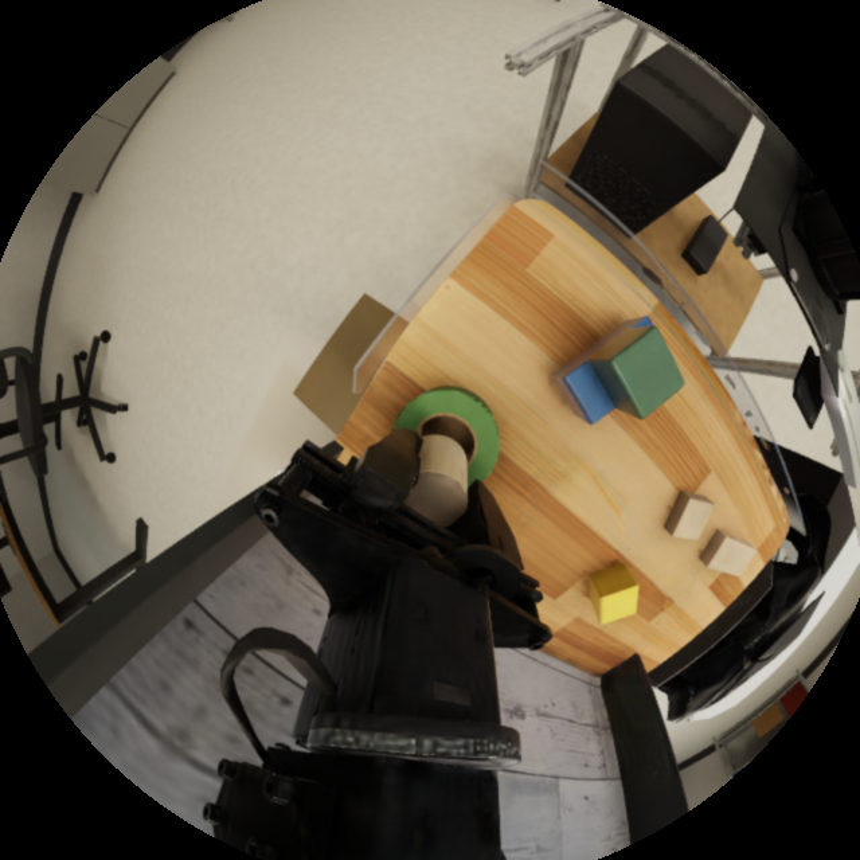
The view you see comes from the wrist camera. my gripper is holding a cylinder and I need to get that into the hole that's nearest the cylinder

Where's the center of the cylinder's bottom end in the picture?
(435, 462)
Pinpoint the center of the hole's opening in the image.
(444, 445)
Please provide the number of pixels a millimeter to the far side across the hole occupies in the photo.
1.8
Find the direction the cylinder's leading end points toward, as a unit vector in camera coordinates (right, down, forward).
[0.08, -0.44, 0.90]
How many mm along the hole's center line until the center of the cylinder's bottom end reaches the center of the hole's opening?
18.0 mm
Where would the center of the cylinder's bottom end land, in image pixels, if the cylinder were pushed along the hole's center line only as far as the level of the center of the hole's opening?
(440, 451)
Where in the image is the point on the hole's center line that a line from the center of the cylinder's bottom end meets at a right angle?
(440, 455)
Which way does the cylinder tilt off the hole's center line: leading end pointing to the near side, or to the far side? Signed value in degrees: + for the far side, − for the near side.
-11
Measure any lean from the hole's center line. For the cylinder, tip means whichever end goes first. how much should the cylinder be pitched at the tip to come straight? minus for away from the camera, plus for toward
-11°
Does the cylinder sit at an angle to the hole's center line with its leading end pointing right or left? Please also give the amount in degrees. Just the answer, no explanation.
7 deg left
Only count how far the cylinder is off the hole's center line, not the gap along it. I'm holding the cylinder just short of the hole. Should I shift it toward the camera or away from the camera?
I should shift it toward the camera.
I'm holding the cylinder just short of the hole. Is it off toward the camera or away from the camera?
It's off away from the camera.
